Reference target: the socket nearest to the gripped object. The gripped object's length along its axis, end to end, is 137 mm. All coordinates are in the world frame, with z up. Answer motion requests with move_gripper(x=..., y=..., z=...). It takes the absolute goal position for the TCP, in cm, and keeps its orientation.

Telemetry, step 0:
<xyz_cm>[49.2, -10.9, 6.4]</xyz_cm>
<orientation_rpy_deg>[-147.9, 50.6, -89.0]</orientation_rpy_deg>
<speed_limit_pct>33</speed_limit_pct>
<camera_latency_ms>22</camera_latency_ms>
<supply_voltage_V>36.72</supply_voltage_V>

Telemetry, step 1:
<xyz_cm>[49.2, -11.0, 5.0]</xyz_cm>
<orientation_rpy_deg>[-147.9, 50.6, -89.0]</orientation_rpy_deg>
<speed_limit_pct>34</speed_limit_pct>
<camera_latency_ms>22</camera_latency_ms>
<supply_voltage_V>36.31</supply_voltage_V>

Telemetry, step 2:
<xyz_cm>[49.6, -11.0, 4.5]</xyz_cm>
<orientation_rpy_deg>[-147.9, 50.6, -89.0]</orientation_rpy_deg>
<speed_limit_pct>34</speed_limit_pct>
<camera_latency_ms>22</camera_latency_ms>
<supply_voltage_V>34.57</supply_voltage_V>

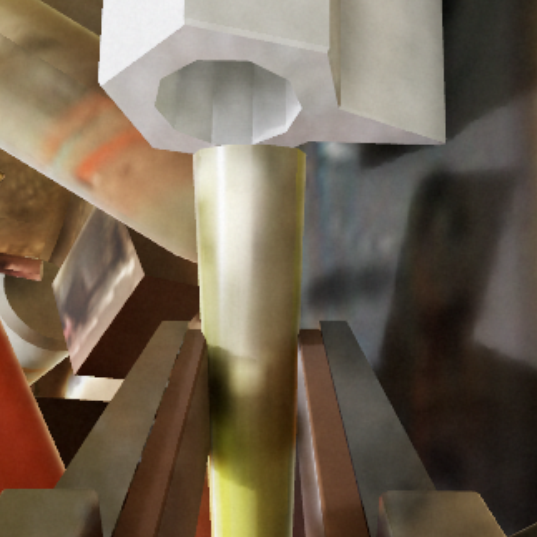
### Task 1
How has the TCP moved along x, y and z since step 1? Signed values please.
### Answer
[0.4, 0.0, -0.5]

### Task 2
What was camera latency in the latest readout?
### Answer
22 ms

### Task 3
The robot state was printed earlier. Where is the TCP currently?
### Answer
[49.6, -11.0, 4.5]
